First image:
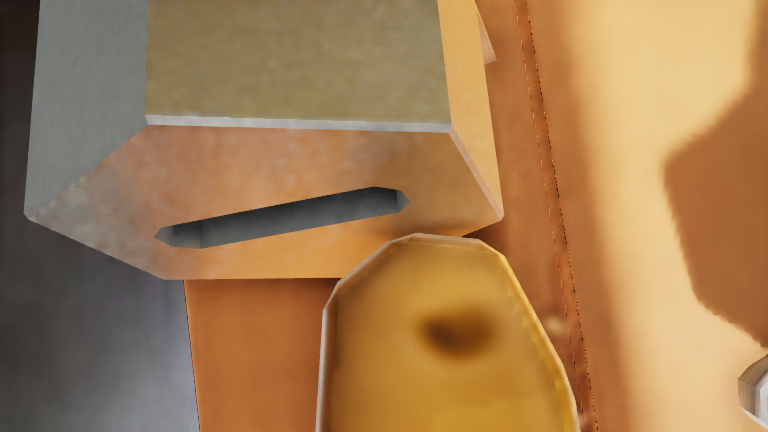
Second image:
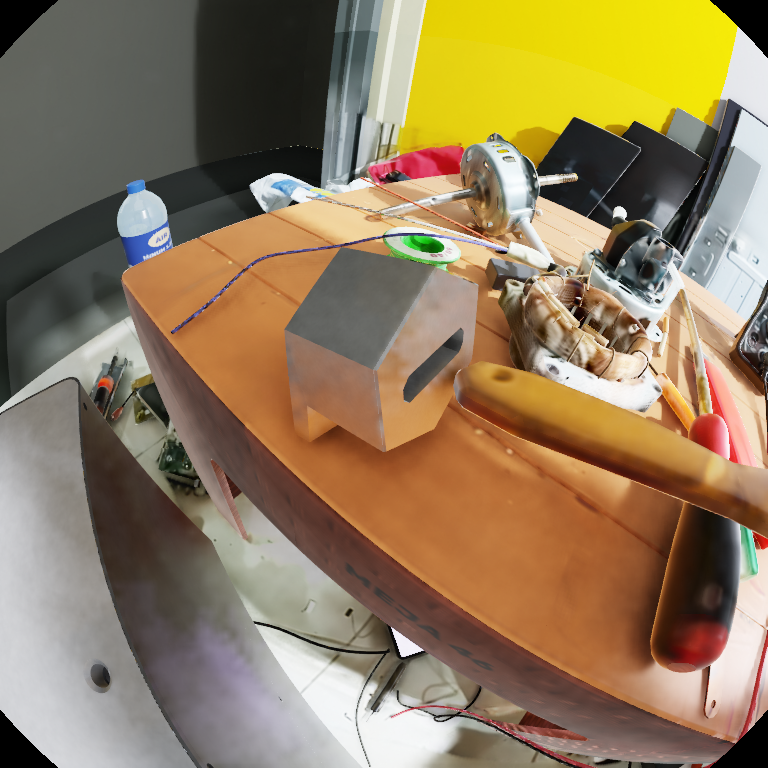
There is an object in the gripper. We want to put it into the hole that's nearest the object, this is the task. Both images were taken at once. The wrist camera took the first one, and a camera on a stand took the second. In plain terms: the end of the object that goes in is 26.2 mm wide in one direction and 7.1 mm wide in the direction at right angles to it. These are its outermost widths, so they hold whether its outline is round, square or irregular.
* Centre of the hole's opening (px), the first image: (279, 220)
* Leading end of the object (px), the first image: (423, 236)
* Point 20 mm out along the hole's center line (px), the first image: (286, 419)
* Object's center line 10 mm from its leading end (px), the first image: (434, 324)
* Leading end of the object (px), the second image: (458, 374)
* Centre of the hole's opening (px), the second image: (436, 362)
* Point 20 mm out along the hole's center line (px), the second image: (513, 395)
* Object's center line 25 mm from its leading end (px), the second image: (540, 408)
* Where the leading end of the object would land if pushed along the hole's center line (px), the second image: (458, 373)
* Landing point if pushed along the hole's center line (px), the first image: (423, 234)
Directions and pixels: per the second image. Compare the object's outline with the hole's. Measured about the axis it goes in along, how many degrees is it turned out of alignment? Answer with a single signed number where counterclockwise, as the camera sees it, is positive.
-13 degrees
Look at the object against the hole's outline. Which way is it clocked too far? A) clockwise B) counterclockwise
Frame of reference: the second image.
A
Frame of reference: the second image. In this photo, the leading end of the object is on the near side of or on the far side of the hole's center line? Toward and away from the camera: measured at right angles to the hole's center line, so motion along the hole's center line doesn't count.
Far side
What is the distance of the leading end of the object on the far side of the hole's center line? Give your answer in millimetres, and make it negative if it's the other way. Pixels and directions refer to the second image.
17
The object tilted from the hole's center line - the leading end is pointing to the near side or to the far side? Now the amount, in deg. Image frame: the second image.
Near side, 1°
